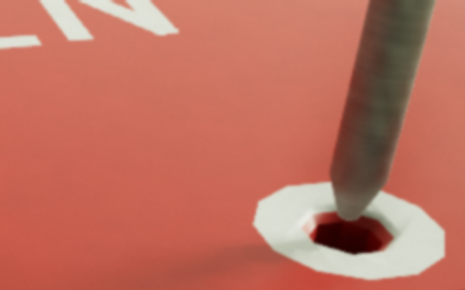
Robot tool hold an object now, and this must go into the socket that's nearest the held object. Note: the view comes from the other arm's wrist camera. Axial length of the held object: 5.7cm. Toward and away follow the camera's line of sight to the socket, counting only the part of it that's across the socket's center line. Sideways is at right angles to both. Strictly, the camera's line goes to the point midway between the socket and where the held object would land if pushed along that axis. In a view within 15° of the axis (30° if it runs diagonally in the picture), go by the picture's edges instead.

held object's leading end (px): (347, 217)
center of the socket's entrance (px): (348, 228)
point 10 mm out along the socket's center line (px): (370, 144)
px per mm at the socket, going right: 9.6
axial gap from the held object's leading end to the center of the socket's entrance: 2 mm
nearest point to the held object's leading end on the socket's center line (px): (352, 211)
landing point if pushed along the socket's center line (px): (343, 234)
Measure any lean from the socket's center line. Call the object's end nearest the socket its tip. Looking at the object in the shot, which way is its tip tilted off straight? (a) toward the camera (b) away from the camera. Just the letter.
a
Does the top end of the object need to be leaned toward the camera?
Yes
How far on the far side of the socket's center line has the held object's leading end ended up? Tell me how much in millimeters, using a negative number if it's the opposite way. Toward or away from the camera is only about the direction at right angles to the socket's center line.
-2
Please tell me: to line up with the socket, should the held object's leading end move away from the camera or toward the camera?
away
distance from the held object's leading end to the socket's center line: 2 mm
